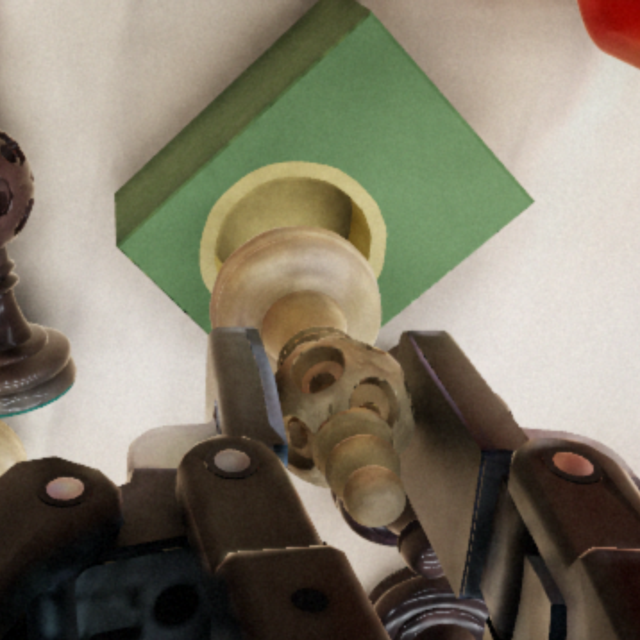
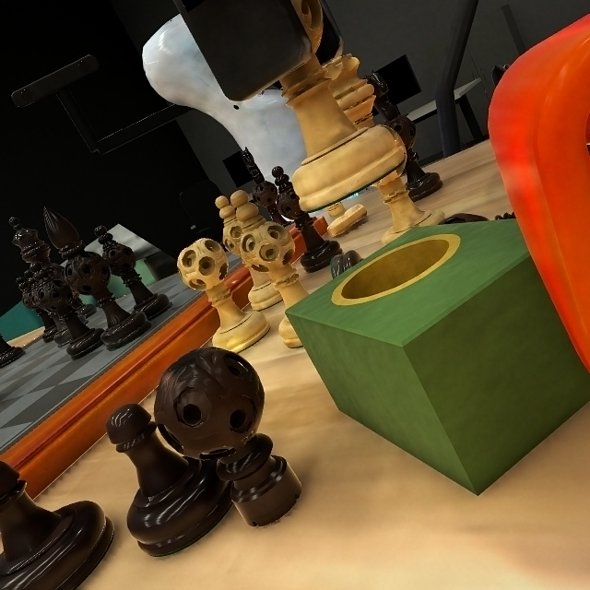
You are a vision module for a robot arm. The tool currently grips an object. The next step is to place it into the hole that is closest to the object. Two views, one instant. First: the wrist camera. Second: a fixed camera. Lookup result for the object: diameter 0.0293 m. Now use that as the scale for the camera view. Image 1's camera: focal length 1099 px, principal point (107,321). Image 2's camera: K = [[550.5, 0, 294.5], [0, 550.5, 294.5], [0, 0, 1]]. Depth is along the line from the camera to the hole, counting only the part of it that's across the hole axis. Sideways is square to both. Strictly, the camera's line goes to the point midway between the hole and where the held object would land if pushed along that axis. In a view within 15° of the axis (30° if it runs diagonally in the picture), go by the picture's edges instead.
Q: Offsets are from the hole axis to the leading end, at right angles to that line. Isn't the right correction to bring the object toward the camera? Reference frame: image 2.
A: Yes
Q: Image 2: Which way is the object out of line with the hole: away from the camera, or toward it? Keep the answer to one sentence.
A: It is out of line away from the camera.
